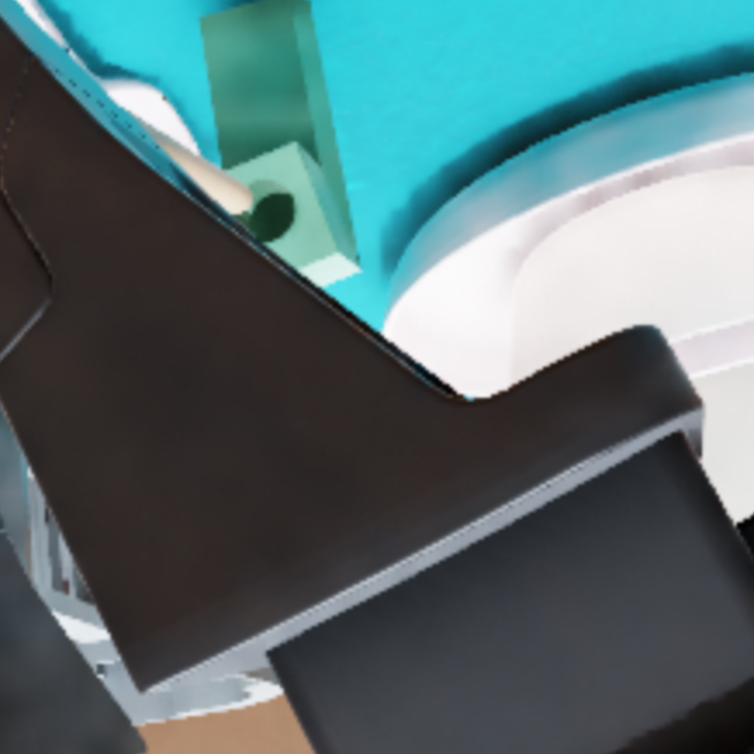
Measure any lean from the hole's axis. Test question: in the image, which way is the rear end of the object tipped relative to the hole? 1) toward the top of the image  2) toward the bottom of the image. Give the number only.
2
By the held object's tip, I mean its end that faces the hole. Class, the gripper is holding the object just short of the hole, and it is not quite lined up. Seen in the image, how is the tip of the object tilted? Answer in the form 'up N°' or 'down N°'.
up 2°
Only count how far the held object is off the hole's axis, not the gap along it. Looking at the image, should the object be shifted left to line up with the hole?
No
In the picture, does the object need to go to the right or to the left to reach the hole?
It needs to go to the right.
